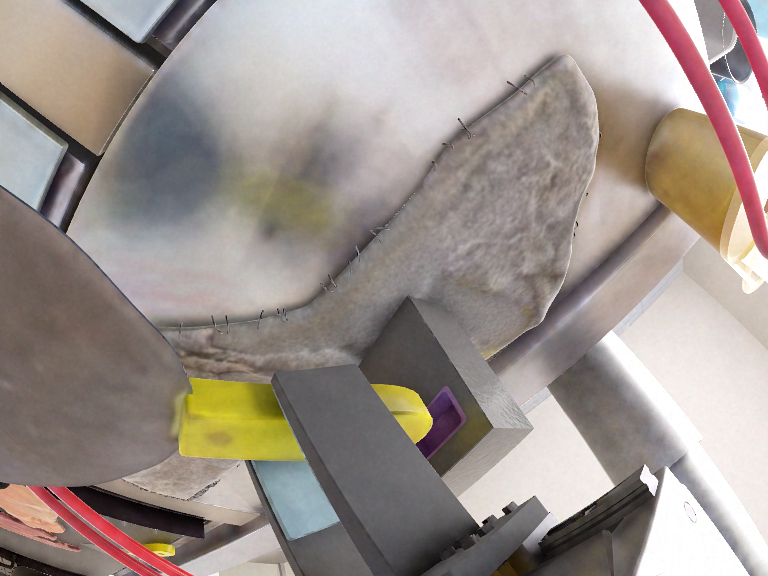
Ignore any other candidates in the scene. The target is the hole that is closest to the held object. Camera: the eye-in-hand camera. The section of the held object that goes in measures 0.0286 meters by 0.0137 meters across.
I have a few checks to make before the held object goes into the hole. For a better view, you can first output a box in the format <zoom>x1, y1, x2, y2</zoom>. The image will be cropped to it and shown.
<zoom>230, 206, 600, 576</zoom>
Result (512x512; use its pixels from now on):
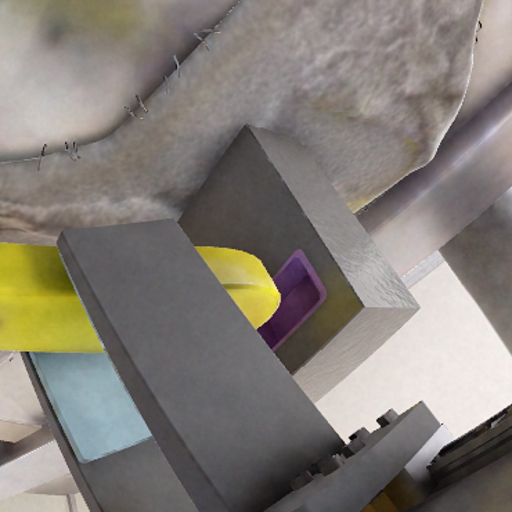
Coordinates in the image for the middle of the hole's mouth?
(279, 307)
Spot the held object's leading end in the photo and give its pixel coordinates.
(264, 298)
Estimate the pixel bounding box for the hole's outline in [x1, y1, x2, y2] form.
[242, 253, 322, 358]
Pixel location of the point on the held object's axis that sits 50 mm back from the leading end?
(113, 302)
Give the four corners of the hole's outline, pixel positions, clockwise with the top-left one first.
(297, 253), (322, 297), (261, 358), (242, 316)
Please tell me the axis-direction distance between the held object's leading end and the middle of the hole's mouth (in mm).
13 mm
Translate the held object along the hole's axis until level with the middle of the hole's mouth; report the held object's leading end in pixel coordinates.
(294, 301)
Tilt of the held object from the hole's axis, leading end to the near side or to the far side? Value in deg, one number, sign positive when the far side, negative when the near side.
1
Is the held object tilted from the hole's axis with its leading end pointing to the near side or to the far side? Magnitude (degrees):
far side, 1 degree
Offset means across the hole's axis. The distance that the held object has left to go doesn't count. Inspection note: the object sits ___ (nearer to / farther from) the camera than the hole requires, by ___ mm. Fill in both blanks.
Nearer to, 7 mm
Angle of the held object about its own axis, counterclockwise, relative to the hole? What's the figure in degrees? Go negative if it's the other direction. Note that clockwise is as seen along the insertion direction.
-1
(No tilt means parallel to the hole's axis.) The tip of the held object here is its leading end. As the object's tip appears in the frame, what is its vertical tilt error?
Tip tilted up
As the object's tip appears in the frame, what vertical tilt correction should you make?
Tip tilted down
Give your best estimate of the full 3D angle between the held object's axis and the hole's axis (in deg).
6 degrees
